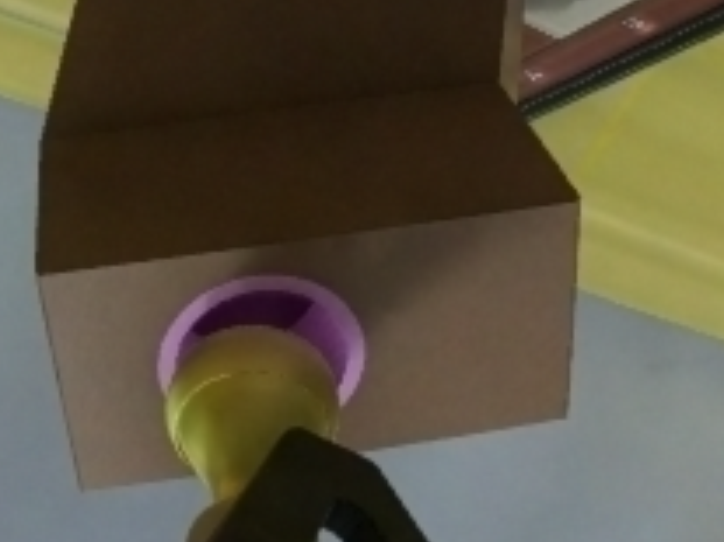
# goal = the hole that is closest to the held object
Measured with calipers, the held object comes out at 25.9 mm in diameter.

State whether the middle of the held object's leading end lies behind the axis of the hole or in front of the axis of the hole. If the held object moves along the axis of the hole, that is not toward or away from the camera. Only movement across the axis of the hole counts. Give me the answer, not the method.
behind

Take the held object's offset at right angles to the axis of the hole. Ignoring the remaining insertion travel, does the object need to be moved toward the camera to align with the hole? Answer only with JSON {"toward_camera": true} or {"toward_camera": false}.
{"toward_camera": true}

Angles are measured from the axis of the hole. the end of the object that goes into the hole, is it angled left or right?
right

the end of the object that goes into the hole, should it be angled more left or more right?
left

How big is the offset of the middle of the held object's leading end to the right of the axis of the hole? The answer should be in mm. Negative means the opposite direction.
-2.2

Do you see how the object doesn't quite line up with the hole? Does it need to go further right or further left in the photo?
It needs to go further right.
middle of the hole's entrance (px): (262,363)
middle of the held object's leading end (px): (252,389)
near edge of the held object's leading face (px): (238,322)
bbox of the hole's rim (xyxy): [175, 290, 348, 431]
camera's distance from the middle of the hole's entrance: 20.0 cm
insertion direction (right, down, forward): [-0.10, -0.49, 0.87]
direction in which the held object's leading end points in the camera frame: [0.03, -0.51, 0.86]
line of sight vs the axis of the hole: 36 degrees
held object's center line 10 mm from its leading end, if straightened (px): (261,430)
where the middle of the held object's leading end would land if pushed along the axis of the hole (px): (250,378)
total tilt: 7 degrees
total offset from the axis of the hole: 3.2 mm
